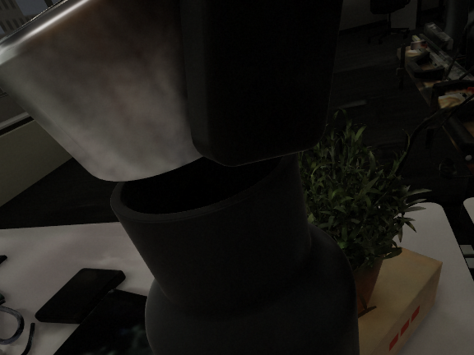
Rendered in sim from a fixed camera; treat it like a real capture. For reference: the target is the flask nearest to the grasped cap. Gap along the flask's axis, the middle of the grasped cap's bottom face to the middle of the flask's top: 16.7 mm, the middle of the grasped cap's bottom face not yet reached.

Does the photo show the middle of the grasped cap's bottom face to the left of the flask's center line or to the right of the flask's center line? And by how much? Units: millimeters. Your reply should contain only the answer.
right, 3.8 mm
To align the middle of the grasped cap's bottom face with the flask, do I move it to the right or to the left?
left
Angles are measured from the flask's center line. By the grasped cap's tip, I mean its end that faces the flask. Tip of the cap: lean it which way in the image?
Left
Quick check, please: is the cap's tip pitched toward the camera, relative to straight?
No
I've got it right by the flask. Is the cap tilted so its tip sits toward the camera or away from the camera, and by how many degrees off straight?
Tip away from the camera, 9°
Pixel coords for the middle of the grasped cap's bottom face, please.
[193, 92]
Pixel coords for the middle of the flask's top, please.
[201, 165]
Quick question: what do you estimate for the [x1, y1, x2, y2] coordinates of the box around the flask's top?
[109, 127, 296, 221]
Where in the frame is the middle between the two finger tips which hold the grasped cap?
[179, 141]
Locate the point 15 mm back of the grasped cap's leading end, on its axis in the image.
[151, 18]
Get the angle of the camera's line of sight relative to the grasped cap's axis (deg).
72°
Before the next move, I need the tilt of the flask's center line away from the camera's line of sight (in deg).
69°
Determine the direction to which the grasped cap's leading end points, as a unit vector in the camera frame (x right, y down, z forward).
[0.38, 0.59, 0.71]
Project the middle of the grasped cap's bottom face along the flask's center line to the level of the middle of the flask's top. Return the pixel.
[216, 161]
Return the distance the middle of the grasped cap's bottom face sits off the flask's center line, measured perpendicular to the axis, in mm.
3.9 mm
